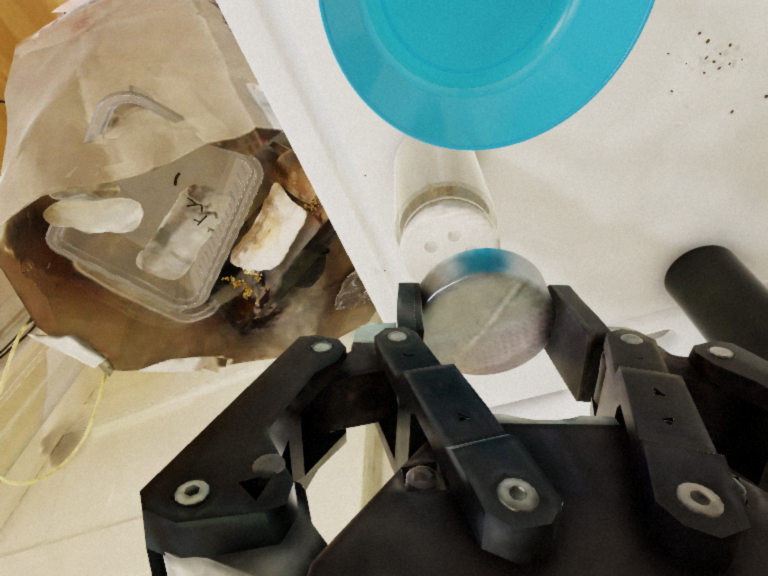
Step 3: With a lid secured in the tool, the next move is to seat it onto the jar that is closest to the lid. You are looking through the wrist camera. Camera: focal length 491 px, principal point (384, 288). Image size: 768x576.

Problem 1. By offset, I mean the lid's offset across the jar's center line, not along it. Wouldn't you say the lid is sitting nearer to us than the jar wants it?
No
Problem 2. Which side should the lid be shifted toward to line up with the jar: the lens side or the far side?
the lens side
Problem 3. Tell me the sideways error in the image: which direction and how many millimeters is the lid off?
Right, 7 mm
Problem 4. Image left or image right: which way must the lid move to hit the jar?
Image left
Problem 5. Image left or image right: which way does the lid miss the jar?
Image right
